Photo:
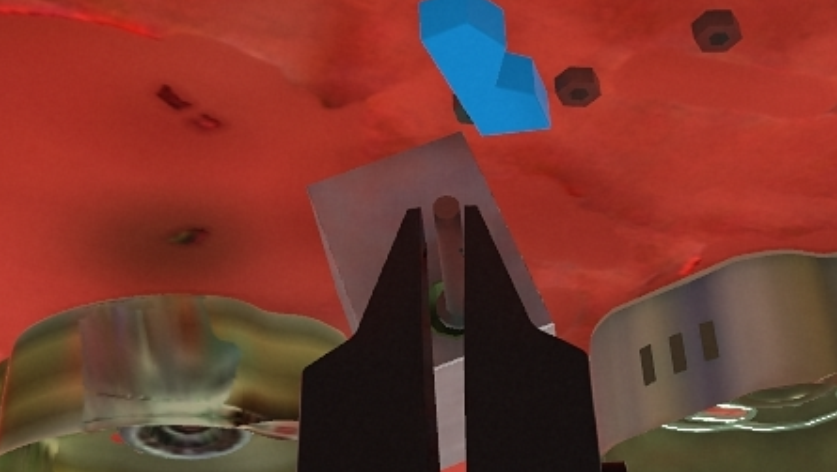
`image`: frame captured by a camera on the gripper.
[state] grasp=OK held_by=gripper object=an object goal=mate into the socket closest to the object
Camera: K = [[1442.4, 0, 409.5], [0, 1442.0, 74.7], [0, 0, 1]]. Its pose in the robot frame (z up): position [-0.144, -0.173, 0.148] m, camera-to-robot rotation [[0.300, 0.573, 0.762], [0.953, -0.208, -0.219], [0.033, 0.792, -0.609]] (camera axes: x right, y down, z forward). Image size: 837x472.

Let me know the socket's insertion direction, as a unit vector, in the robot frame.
[0.98, -0.20, 0.00]
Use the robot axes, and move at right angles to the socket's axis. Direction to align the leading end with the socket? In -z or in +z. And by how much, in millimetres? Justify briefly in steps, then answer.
Move right ≈ -0.5 mm, along [0.20, 0.98, -0.09]
Move away from the camera ≈ 2.4 mm, along [-0.02, -0.09, -1.00]
z: -0.5 × -0.09 + 2.4 × -1.0 = -2.4 mm
Answer: -z, 2.4 mm
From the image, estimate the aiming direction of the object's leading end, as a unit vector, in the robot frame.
[0.98, -0.22, -0.02]
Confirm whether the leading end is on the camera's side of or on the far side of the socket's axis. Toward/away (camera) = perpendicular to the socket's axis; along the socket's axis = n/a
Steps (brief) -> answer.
Leading end at x=459, y=313, socket at x=455, y=306
Gap along the axis ≈ 2.4 mm
Pushed straight in, it lands at x=460, y=321
Its miss has a component of 15.1 px towards the camera
Scale that way ≈ 6.37 px/mm
Offset = 15.1 / 6.37 = 2.4 mm
Answer: Camera's side
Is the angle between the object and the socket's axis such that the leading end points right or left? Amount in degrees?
Left, 1°
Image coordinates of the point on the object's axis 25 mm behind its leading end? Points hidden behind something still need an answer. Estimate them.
x=448, y=222
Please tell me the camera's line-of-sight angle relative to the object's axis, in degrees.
27°
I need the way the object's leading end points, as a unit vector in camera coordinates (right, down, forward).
[0.08, 0.59, 0.81]
